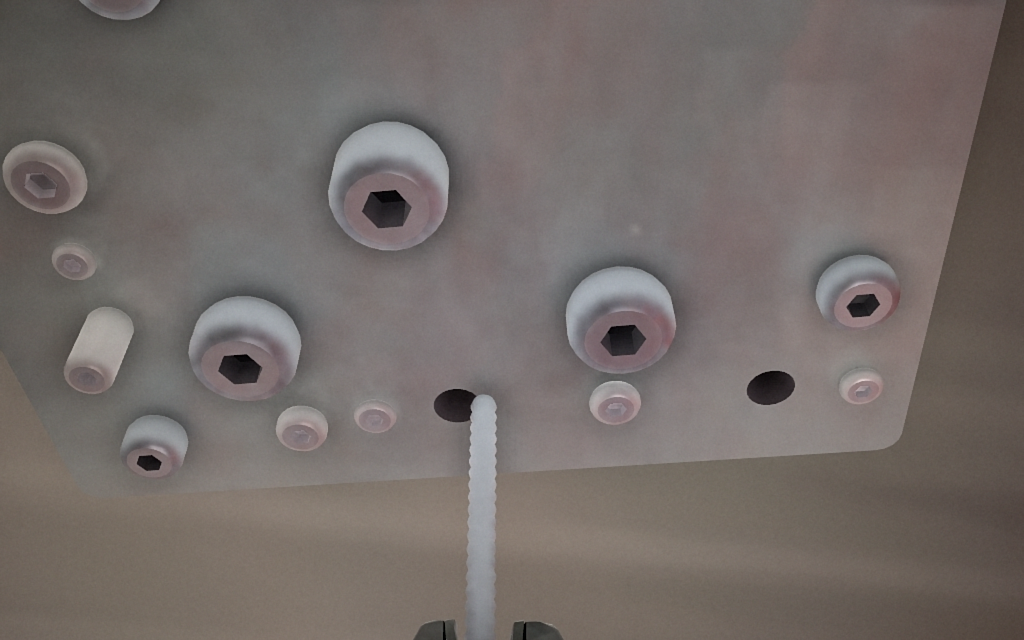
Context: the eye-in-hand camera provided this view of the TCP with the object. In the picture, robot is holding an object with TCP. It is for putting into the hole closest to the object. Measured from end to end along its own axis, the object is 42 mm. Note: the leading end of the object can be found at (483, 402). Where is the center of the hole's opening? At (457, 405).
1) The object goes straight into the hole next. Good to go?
No. Move the object 0.34 cm left and 0.24 cm farther from the camera. Then guide it straight in.
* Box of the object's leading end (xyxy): [470, 392, 496, 411]
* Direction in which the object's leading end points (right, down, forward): [-0.01, -0.63, 0.77]
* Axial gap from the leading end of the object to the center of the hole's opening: 0.16 cm
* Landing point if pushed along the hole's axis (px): (483, 393)
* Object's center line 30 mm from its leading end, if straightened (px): (482, 605)
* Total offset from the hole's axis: 0.41 cm
